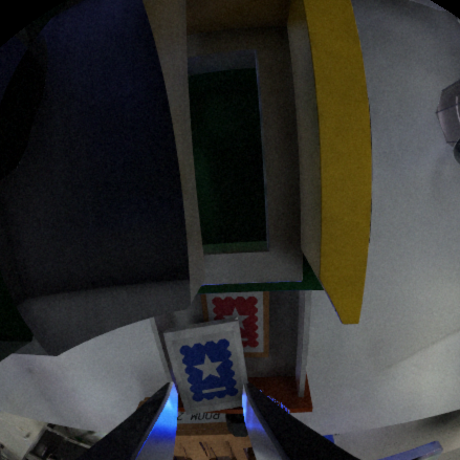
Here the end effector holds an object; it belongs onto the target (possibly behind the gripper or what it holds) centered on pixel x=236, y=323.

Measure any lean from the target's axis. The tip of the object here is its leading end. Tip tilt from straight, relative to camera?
15° away from the camera.
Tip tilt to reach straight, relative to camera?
15° toward the camera.
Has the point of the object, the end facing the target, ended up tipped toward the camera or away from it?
Away from it
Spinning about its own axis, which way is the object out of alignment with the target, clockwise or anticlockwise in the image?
It's out anticlockwise.
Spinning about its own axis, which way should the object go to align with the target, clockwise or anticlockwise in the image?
It should go clockwise.
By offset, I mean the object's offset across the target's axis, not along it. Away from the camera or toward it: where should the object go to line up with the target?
Toward it
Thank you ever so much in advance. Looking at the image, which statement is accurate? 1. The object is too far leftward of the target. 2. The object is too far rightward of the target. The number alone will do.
1
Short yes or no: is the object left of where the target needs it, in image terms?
Yes
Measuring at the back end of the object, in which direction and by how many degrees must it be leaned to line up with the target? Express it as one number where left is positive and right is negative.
+7°
